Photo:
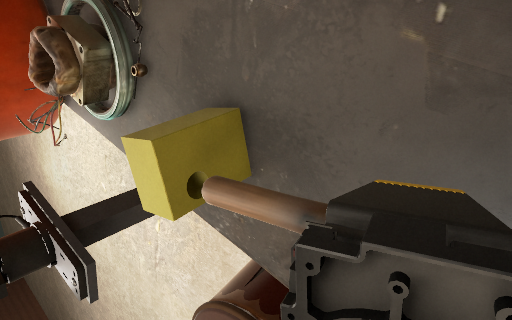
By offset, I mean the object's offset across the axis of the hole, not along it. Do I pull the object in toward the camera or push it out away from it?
Push it out away from the camera, 5 mm.

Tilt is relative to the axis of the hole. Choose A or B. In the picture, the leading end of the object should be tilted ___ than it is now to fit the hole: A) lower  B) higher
A

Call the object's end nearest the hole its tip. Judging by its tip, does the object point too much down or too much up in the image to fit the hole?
up

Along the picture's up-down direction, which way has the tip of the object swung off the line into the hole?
Upward

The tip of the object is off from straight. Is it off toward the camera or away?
toward
